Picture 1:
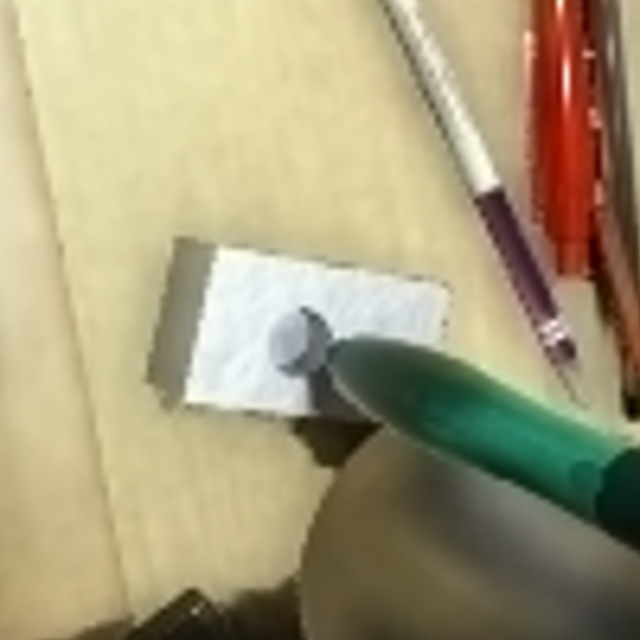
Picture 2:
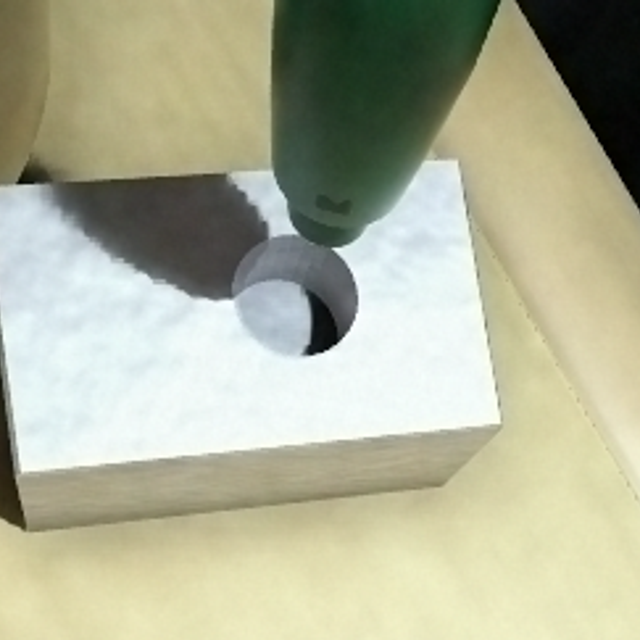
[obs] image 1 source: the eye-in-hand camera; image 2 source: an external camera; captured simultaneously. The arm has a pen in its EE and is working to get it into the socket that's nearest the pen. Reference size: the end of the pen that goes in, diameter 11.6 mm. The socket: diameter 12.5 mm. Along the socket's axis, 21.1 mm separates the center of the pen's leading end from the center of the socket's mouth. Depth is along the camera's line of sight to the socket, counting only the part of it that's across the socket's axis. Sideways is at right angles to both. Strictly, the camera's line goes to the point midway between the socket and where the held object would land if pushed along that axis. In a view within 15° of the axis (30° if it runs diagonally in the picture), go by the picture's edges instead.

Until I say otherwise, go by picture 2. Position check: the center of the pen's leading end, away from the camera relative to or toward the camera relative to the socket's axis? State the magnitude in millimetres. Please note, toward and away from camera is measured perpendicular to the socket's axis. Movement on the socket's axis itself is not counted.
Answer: 0 mm

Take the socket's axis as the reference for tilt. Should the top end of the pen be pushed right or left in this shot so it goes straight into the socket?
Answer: Right.

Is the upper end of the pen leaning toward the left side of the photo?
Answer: Yes

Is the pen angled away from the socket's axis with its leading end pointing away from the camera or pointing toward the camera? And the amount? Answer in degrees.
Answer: Toward, 1 deg
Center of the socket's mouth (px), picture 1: (300, 342)
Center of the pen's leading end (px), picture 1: (341, 356)
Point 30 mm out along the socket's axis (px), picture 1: (360, 365)
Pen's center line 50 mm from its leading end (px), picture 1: (478, 420)
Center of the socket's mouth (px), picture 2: (295, 295)
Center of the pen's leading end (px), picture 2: (327, 214)
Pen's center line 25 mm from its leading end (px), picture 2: (369, 57)
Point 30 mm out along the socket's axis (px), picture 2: (344, 166)
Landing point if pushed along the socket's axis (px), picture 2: (295, 299)
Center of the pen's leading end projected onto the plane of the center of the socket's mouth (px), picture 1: (300, 341)
